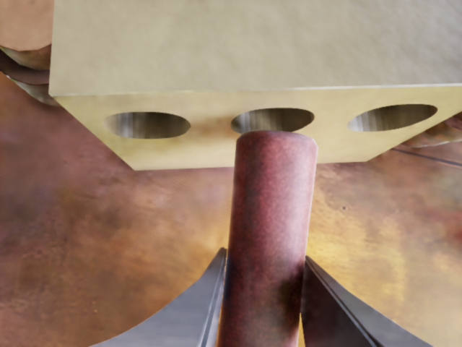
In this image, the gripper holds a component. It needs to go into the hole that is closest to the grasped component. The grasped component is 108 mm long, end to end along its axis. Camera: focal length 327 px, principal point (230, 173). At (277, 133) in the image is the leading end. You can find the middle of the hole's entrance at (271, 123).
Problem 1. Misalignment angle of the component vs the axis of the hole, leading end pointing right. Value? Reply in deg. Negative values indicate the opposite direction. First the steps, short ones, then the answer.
Leading end at (277, 133)
50 mm back along its center line: (265, 255)
If it were straight, that would be at (287, 260)
The difference has a component of 22.7 px left
At about 2.57 px/mm, that's 22.7 / 2.57 = 8.8 mm
Its tail end leans asin(8.8 / 50) = 10° that way, so its leading end points right
So: 10
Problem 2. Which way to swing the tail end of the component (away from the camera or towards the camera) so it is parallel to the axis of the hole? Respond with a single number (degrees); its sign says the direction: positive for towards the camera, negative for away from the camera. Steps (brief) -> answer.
If it were straight, the component would be seen about 72° from end-on
It's seen about 84° from end-on
Its tail end leans 84 - 72 = 12° away from the camera, so its leading end points towards the camera
So: 12
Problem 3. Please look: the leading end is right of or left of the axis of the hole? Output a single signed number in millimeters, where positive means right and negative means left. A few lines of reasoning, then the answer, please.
Leading end at (277, 133), hole at (271, 123)
Gap along the axis ≈ 5.9 mm
Pushed straight in, it lands at (276, 119)
Its miss has a component of 4.9 px right
Scale that way ≈ 2.44 px/mm
Offset = 4.9 / 2.44 = 2.0 mm
So: 2.0
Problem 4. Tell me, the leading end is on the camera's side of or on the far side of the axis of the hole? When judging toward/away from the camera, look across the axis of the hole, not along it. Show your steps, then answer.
Leading end at (277, 133), hole at (271, 123)
Gap along the axis ≈ 5.9 mm
Pushed straight in, it lands at (276, 119)
Its miss has a component of 3.1 px towards the camera
Scale that way ≈ 0.84 px/mm
Offset = 3.1 / 0.84 = 3.7 mm
So: Camera's side
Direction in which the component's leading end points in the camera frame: [0.09, -1.00, -0.03]
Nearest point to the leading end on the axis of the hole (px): (272, 136)
